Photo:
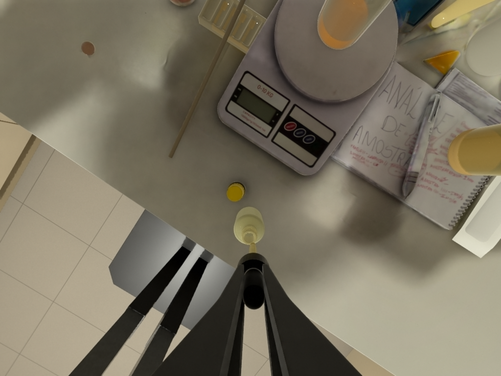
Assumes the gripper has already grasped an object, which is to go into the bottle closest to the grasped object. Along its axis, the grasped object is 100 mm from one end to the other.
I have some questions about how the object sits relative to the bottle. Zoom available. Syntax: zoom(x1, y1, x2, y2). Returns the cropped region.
zoom(200, 190, 300, 290)
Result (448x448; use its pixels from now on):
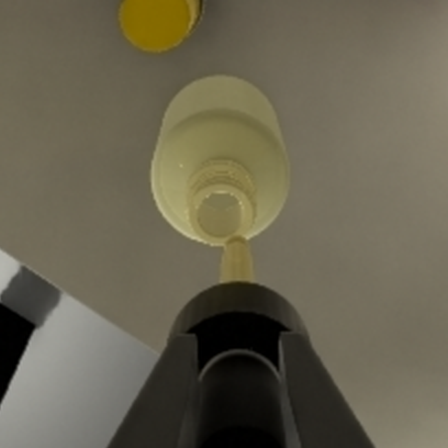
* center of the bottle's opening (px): [220, 214]
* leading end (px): [236, 244]
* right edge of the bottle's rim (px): [243, 214]
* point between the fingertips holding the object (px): [239, 370]
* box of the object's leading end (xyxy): [225, 232, 248, 256]
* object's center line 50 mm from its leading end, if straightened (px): [242, 368]
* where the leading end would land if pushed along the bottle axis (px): [235, 231]
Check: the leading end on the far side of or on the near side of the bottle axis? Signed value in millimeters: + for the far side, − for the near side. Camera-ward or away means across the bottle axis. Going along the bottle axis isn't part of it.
4
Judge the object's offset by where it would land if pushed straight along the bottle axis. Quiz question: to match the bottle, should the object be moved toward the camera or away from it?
Toward it
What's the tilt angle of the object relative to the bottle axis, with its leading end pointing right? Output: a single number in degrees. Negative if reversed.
1
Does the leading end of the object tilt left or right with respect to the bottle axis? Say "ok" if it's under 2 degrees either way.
ok
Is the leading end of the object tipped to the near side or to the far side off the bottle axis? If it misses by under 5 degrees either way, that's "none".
far side
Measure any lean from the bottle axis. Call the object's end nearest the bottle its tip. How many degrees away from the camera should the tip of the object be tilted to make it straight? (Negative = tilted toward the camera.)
-9°
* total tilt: 9 degrees
